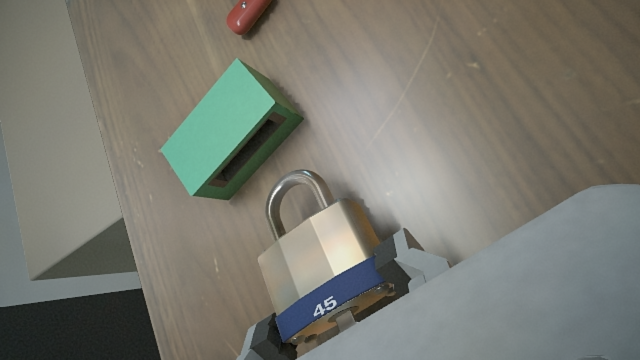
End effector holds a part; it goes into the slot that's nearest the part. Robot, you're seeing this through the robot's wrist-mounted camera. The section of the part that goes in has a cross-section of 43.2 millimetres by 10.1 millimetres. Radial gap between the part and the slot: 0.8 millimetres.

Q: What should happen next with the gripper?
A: Swing the part's back end 13° right and 8° away from the camera, pivoting on its leading end. Shift the part 7.0 mm left and 8.8 mm away from the camera. Then push it straight in.

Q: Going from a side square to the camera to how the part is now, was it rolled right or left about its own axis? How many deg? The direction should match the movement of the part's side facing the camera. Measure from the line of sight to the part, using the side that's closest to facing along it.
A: left, 26°

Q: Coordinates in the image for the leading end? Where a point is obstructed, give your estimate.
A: (284, 176)

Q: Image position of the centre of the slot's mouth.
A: (247, 151)

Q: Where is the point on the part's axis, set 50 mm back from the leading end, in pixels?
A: (322, 266)

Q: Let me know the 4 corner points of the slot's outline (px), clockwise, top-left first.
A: (268, 118), (280, 124), (227, 181), (214, 179)

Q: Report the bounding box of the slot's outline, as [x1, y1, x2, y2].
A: [214, 118, 280, 181]

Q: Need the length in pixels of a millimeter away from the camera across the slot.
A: 1.0

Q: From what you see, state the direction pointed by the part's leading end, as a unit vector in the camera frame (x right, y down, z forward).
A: [-0.38, -0.78, 0.50]

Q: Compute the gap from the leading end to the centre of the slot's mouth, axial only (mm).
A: 29.8 mm

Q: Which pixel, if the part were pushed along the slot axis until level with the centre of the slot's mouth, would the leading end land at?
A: (252, 136)

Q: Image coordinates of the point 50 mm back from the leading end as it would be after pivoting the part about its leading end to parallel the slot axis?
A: (347, 255)
